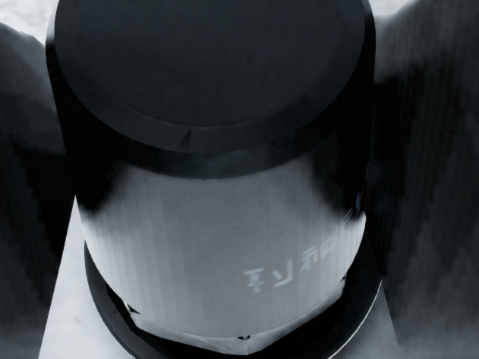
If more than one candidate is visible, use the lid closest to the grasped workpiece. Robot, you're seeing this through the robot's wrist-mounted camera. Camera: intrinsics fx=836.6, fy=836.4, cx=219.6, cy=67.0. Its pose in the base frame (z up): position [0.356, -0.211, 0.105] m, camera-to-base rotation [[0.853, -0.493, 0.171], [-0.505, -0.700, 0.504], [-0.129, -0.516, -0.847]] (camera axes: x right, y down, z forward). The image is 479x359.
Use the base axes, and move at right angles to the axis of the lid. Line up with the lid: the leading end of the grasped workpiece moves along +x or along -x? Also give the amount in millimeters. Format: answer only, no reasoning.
0 mm

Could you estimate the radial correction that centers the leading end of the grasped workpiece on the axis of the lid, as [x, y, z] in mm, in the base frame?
[0.4, -0.1, 0.0]

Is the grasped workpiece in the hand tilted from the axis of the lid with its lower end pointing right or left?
left

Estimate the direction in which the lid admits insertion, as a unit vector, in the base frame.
[0.00, 0.00, -1.00]
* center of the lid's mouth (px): (232, 230)
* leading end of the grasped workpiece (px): (225, 222)
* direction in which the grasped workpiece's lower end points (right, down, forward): [0.04, 0.55, 0.84]
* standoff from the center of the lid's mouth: 3 mm
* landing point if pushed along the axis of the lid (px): (228, 231)
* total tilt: 6 degrees
